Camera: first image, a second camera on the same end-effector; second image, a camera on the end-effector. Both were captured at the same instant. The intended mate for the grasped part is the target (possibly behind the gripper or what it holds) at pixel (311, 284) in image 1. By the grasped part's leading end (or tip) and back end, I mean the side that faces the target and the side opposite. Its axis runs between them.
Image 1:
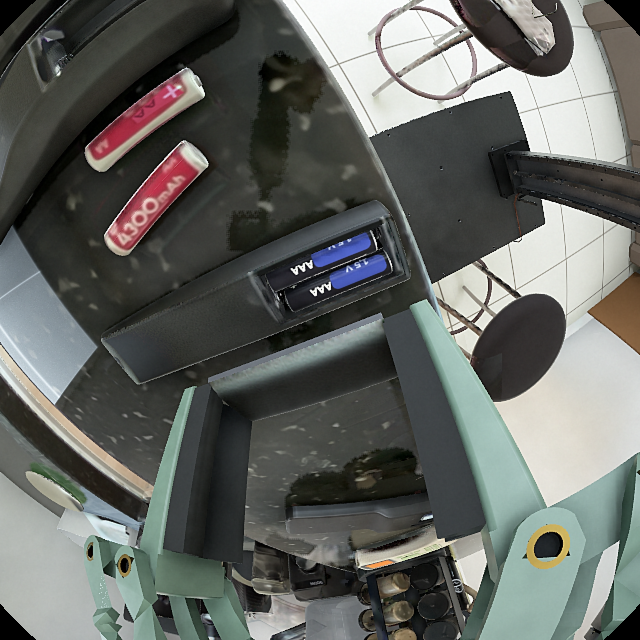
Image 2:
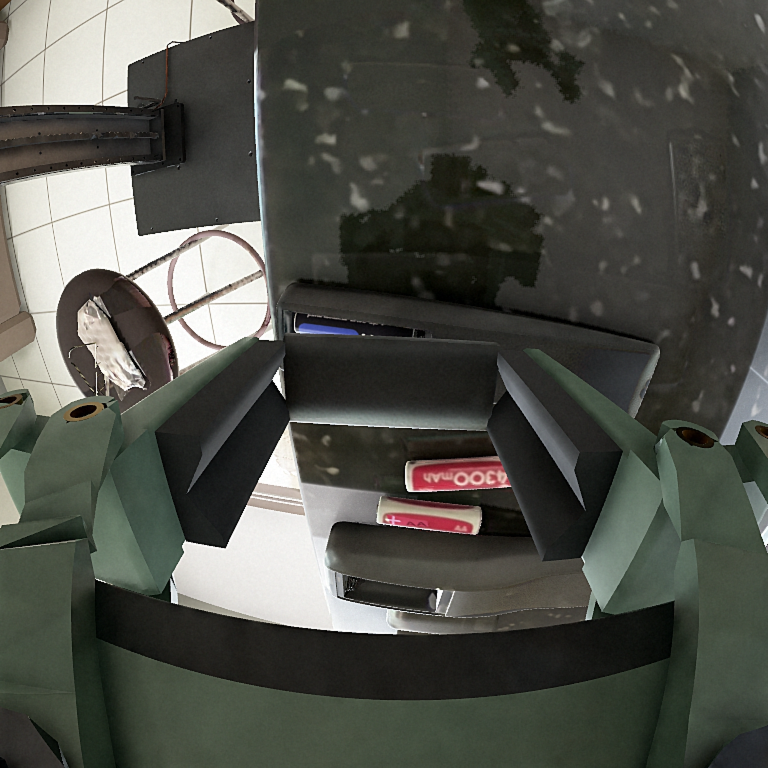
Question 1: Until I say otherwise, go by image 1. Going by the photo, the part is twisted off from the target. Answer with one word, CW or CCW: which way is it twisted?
CCW

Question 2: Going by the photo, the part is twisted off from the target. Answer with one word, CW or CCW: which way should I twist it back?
CW

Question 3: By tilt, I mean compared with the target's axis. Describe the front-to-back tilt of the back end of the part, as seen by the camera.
Leaning away from the camera

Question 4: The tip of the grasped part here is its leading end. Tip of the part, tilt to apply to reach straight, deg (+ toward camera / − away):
-10°

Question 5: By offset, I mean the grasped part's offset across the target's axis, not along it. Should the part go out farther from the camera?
No

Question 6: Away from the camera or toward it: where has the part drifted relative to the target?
Away from it

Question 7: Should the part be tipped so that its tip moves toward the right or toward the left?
Its tip should move toward the left.

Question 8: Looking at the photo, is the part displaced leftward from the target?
Yes
